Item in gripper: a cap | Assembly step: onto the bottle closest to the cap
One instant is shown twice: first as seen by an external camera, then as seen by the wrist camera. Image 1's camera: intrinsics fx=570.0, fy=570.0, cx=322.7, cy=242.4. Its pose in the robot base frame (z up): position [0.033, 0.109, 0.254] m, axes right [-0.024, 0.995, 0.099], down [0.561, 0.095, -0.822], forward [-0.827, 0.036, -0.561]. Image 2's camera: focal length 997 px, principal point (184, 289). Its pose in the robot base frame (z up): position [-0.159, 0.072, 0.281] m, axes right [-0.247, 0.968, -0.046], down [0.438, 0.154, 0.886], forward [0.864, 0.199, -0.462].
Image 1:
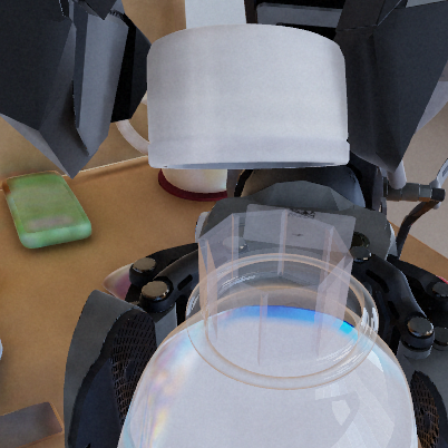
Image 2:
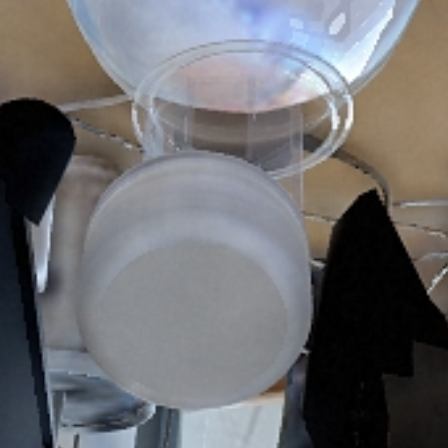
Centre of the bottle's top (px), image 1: (275, 248)
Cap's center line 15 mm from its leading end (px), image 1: (247, 64)
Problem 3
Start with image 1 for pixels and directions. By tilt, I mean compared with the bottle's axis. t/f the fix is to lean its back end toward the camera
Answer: true
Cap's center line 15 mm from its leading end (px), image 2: (193, 313)
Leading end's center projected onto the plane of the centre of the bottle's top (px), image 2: (199, 178)
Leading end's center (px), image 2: (196, 250)
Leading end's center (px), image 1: (251, 165)
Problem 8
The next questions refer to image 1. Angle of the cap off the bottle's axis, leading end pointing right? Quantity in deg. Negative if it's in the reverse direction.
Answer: +4
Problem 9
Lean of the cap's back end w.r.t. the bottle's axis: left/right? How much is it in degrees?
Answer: Left, 4°
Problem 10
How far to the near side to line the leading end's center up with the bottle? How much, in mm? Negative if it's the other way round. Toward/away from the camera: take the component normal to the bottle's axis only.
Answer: +5.1
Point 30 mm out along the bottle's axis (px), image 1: (287, 57)
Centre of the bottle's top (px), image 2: (222, 201)
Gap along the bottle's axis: 11.6 mm
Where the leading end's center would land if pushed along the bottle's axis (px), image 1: (249, 229)
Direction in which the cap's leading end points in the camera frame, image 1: [0.02, 0.99, 0.10]
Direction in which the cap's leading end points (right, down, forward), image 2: [0.04, -0.55, 0.84]
